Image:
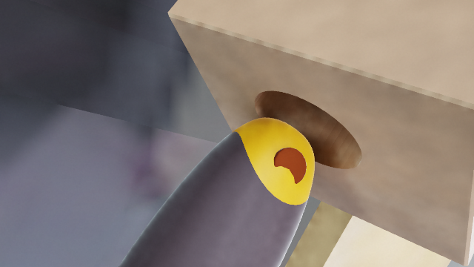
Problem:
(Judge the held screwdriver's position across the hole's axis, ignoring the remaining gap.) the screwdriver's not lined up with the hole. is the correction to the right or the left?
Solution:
to the right

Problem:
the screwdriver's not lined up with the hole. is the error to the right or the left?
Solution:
to the left

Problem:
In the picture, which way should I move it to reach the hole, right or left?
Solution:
right

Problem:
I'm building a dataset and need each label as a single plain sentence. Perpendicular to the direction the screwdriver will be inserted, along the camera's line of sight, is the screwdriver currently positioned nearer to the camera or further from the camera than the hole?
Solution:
It is positioned further from the camera.
